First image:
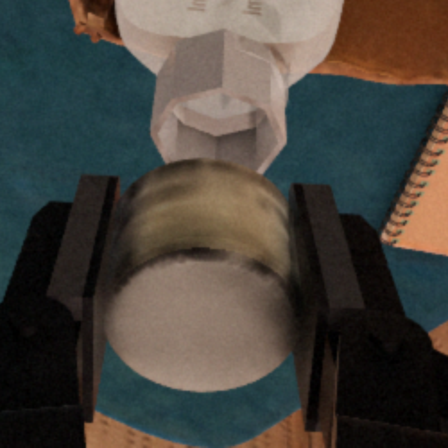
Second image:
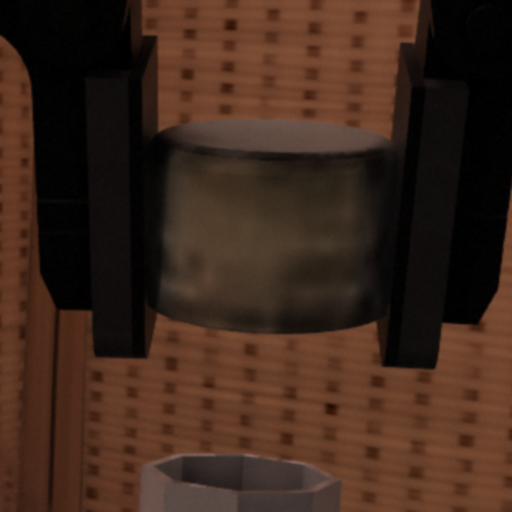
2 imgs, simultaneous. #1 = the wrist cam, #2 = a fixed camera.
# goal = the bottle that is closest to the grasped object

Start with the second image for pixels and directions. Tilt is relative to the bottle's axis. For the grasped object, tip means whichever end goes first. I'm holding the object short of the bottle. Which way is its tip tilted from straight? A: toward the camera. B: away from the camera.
B
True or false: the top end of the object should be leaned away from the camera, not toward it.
True
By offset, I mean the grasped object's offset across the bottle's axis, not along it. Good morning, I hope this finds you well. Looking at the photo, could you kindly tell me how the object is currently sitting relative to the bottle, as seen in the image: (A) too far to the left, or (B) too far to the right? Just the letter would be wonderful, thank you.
B
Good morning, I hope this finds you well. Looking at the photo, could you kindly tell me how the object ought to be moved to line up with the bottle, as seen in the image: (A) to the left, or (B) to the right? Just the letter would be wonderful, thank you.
A
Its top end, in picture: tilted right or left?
left
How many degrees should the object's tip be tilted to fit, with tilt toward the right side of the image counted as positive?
-2°
